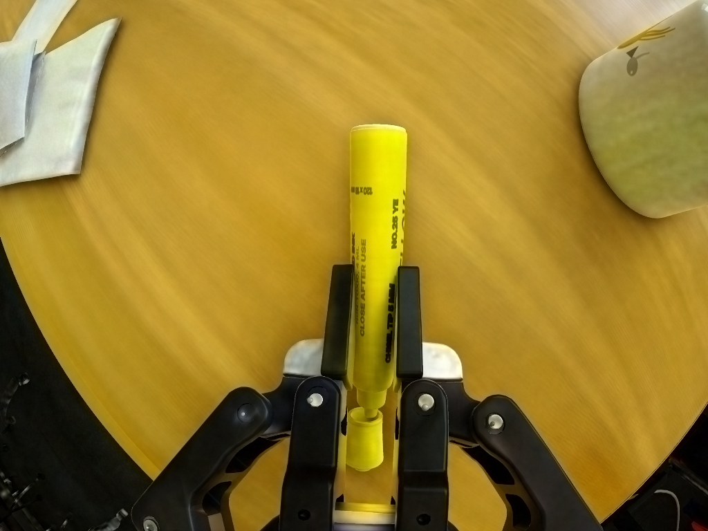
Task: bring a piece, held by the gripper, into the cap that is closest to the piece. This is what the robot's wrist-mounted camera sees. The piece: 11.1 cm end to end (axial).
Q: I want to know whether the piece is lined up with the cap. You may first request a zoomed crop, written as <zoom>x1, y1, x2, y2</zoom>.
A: <zoom>330, 350, 430, 450</zoom>
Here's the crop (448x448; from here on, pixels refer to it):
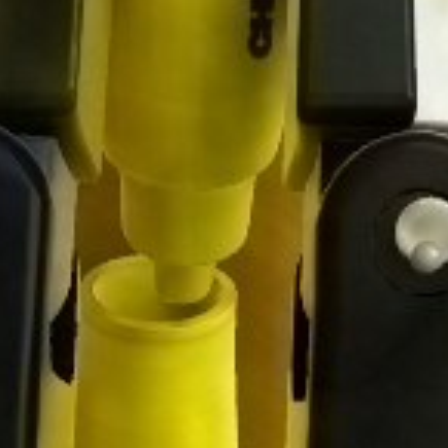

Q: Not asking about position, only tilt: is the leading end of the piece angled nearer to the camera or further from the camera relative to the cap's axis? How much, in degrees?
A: Further, 11°

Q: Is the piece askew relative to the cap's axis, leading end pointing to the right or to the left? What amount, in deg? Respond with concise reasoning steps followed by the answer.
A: Leading end at (181, 302)
30 mm back along its center line: (193, 34)
If it were straight, that would be at (194, 7)
The difference has a component of 0.5 px to the left
At about 11.73 px/mm, that's 0.5 / 11.73 = 0.0 mm
Its rear end leans asin(0.0 / 30) = 0° that way
=> 0°

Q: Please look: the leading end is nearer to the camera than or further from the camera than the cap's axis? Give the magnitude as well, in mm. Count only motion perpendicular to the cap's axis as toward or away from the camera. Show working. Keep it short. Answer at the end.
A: Leading end at (181, 302), cap at (157, 289)
Gap along the axis ≈ 1.7 mm
Pushed straight in, it lands at (180, 317)
Its miss has a component of 26.8 px nearer to the camera
Scale that way ≈ 5.14 px/mm
Offset = 26.8 / 5.14 = 5.2 mm
=> Nearer, 5.2 mm
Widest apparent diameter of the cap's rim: 128 px
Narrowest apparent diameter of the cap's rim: 62 px
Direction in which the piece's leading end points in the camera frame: [-0.01, 0.97, 0.25]
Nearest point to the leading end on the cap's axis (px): (158, 275)
